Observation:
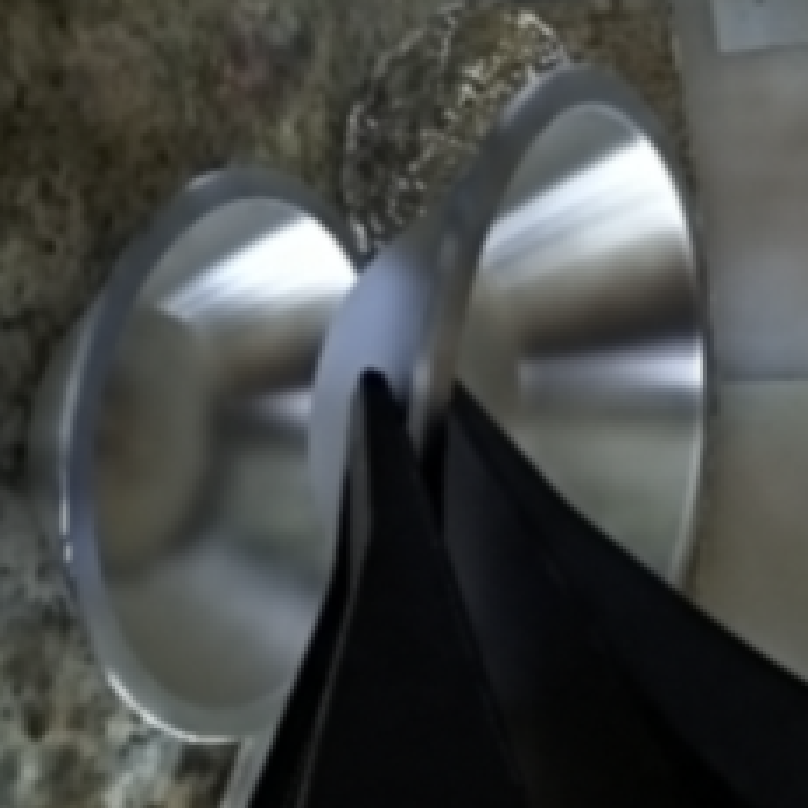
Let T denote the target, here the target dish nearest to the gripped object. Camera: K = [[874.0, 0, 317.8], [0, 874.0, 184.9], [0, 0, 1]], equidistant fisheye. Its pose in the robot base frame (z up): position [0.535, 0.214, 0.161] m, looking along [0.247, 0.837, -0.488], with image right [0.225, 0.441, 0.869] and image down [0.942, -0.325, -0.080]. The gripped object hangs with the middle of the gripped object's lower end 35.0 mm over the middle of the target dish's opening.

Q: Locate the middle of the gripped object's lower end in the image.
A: [415, 414]
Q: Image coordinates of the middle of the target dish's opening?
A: [278, 459]
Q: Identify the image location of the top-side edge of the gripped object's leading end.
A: [431, 250]
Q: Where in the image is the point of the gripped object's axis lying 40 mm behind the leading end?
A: [580, 428]
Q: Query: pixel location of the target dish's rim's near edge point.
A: [95, 449]
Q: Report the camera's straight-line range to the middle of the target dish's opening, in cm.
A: 21.3 cm
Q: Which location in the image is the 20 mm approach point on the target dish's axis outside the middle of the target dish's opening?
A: [352, 465]
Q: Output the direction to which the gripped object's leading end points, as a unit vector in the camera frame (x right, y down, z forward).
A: [-0.76, 0.07, 0.65]
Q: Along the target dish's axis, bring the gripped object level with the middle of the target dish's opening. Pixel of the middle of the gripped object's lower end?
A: [281, 407]
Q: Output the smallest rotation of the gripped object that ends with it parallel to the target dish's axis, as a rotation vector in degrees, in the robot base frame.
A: [-11, 3, 0]
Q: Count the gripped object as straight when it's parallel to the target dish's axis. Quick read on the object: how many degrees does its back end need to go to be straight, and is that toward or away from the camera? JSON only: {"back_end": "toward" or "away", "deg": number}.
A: {"back_end": "away", "deg": 11}
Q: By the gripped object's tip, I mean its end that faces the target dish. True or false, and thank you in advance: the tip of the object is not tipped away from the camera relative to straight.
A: False
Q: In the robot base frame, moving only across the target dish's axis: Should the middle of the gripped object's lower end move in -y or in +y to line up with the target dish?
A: -y
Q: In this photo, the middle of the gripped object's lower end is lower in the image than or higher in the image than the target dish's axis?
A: higher
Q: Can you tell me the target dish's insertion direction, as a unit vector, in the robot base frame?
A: [0.00, 0.00, -1.00]
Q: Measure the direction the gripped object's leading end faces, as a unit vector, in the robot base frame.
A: [0.06, 0.19, -0.98]
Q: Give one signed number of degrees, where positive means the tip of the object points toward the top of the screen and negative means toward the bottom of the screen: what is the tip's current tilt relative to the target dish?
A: 4
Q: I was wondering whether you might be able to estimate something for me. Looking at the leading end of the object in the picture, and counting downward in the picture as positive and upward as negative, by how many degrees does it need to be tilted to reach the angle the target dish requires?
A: +4°
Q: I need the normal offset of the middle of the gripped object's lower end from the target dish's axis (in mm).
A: 12.6 mm
